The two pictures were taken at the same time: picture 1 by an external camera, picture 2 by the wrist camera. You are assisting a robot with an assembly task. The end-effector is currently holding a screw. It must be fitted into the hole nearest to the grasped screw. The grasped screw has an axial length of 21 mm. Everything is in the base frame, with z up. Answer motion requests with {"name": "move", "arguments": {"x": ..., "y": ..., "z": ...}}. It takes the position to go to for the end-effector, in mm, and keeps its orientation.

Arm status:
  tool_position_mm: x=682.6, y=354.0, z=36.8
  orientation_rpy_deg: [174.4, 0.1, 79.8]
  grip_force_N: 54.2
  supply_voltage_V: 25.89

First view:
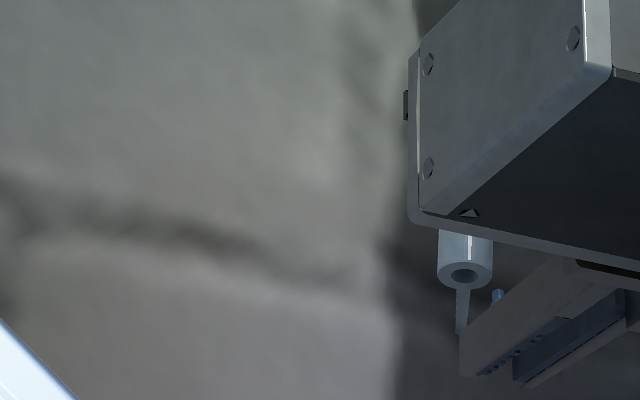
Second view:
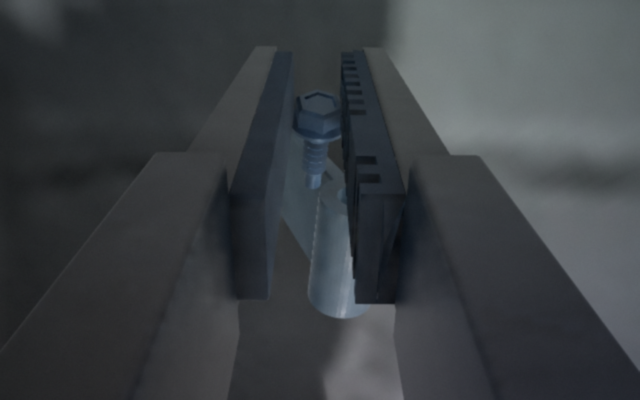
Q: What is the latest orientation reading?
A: [174.4, 0.1, 79.8]

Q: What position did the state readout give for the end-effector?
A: x=682.6, y=354.0, z=36.8
